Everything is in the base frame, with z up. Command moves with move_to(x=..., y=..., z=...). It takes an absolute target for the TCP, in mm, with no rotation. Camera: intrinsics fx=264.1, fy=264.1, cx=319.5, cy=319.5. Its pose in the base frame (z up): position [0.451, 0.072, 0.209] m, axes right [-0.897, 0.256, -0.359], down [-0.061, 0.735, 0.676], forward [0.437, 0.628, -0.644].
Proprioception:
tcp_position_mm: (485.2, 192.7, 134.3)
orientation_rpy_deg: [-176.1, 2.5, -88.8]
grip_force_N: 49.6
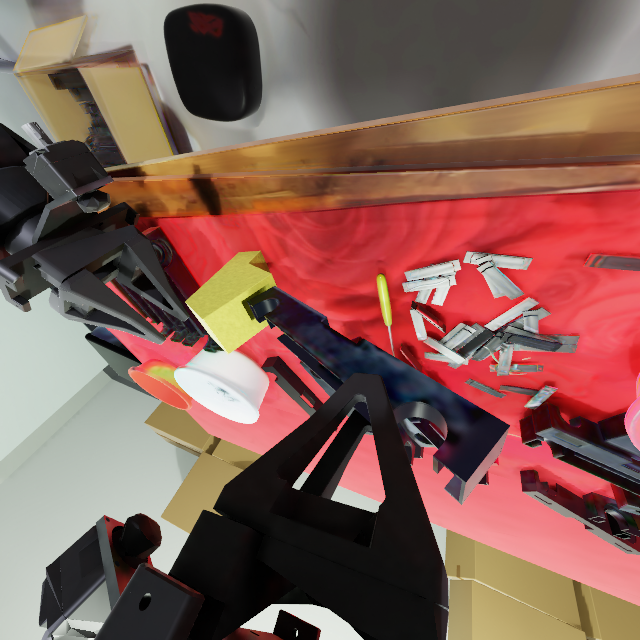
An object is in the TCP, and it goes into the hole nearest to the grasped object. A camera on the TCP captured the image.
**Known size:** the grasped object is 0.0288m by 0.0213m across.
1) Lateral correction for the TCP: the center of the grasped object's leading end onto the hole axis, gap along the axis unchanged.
move_to(x=486.6, y=190.5, z=137.2)
